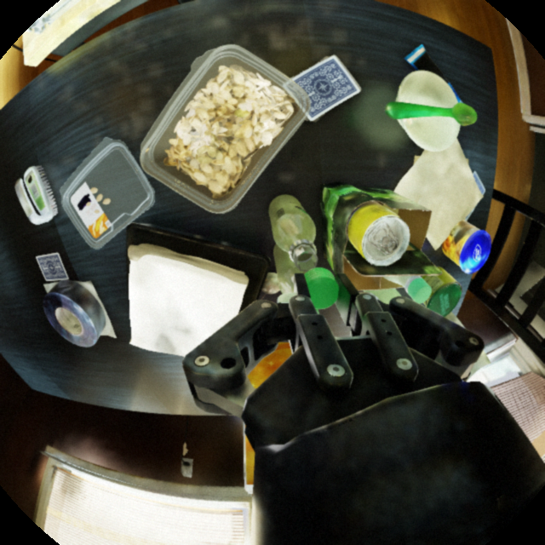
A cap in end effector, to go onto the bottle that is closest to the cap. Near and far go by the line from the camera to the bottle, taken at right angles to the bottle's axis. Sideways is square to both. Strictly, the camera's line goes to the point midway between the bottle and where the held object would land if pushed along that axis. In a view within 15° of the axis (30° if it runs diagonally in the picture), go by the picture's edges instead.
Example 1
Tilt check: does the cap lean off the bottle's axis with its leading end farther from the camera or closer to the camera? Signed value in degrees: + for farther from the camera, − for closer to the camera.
9
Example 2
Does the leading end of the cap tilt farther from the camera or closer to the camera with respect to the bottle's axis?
Farther
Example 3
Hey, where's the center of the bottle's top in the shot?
[306, 261]
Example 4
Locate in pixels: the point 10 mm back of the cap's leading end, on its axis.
[319, 288]
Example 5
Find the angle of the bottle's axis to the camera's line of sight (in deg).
31
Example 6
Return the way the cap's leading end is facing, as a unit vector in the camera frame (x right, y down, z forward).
[0.00, -0.39, 0.92]
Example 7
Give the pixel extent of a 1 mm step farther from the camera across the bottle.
1.0
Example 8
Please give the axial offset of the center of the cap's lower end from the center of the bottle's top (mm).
34
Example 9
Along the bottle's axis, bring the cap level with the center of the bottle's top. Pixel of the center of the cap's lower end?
[308, 261]
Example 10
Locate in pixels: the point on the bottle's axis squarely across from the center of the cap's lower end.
[315, 283]
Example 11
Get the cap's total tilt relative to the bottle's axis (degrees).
9
